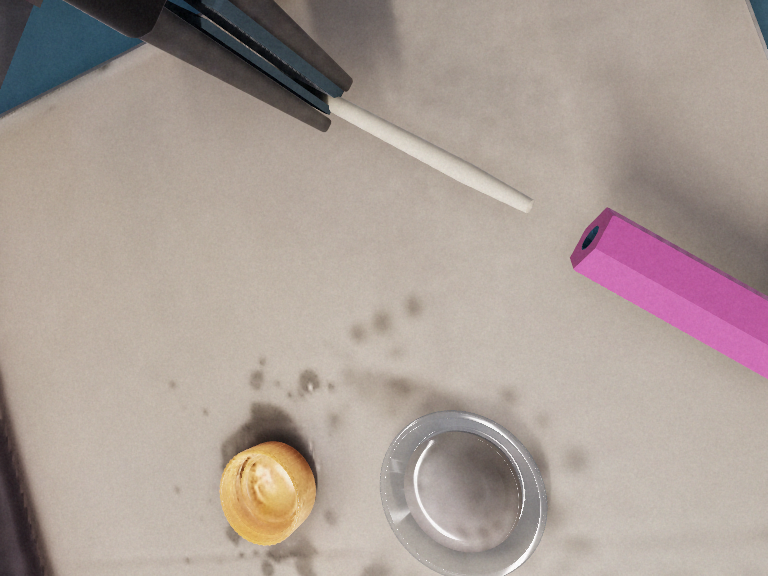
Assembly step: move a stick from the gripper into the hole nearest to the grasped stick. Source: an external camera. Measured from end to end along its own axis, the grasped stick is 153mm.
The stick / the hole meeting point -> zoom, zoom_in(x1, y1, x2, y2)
zoom_in(450, 160, 650, 360)
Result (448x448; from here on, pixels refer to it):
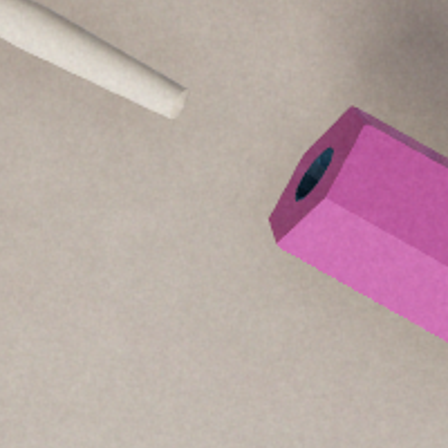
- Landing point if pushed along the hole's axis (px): x=315, y=180
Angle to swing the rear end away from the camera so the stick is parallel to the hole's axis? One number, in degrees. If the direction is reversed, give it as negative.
-26
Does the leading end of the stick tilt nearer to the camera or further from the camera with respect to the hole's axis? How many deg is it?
Nearer, 26°
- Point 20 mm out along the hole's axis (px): x=134, y=73
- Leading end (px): x=183, y=106
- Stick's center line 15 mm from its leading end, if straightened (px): x=47, y=30
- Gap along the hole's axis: 14.5 mm
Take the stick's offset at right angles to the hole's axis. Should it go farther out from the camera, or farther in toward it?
Farther out from the camera, 1.6 mm.
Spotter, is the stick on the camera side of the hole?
Yes
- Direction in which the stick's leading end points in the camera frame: [0.72, 0.52, -0.45]
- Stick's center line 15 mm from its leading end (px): x=58, y=40
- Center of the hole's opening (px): x=313, y=174
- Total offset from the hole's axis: 1.7 mm
